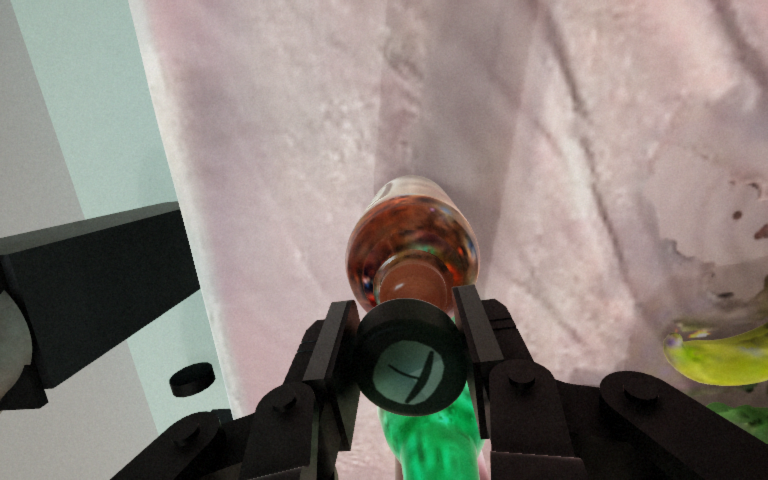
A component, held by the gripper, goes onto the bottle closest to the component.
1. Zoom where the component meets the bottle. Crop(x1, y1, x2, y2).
crop(310, 250, 500, 440)
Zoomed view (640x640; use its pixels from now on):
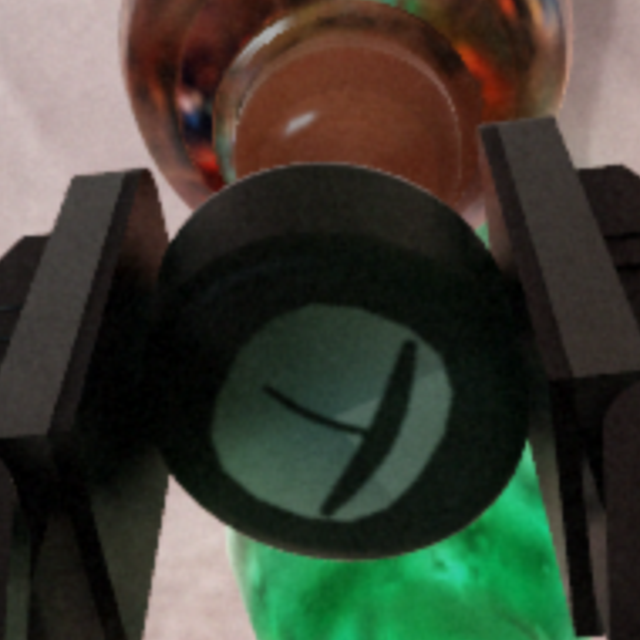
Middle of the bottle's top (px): (348, 178)
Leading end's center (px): (329, 305)
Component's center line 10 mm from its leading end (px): (328, 372)
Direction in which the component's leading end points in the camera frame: [0.07, -0.29, 0.95]
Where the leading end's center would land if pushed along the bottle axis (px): (328, 182)
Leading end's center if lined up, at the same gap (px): (355, 300)
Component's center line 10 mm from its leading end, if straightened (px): (330, 365)
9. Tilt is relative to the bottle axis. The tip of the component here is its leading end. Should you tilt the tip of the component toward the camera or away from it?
away
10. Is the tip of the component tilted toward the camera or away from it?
toward
